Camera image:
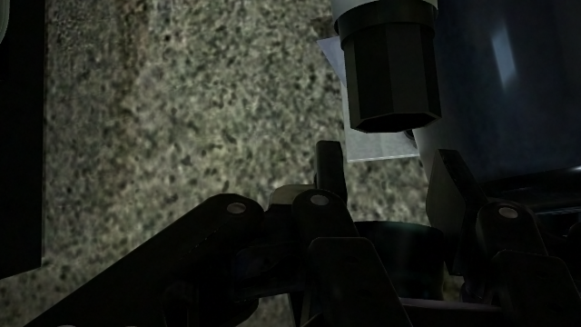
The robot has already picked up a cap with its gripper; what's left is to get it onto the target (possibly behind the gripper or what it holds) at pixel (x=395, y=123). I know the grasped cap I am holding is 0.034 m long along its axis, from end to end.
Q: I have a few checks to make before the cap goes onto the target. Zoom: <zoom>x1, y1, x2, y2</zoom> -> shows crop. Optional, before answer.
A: <zoom>270, 70, 510, 310</zoom>
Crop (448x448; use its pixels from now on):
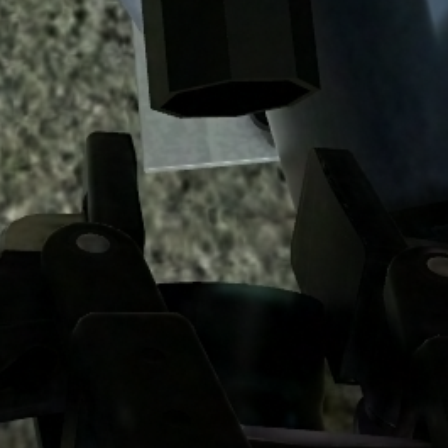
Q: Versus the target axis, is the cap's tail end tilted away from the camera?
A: No
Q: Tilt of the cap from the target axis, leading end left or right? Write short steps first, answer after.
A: Leading end at [219, 303]
10 mm back along its center line: [217, 370]
If it were straight, that would be at [225, 370]
The difference has a component of 7.5 px left
At about 6.75 px/mm, that's 7.5 / 6.75 = 1.1 mm
Its tail end leans asin(1.1 / 10) = 6° that way, so its leading end points right
Answer: Right
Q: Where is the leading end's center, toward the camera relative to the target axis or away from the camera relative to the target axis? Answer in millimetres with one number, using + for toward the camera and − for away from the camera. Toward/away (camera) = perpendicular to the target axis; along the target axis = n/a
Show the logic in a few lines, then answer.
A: Leading end at [219, 303], target at [233, 99]
Gap along the axis ≈ 30.9 mm
Pushed straight on, it lands at [200, 106]
Its miss has a component of 2.9 px away from the camera
Scale that way ≈ 1.44 px/mm
Offset = 2.9 / 1.44 = 2.0 mm
Answer: -2.0
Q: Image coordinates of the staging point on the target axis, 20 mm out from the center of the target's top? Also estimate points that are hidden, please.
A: [246, 228]
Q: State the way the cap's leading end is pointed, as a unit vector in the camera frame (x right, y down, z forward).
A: [0.08, -0.95, 0.30]
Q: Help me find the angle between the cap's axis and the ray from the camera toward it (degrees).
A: 79
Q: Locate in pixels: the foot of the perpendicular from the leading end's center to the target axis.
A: [253, 300]
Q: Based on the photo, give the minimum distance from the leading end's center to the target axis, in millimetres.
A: 5.5
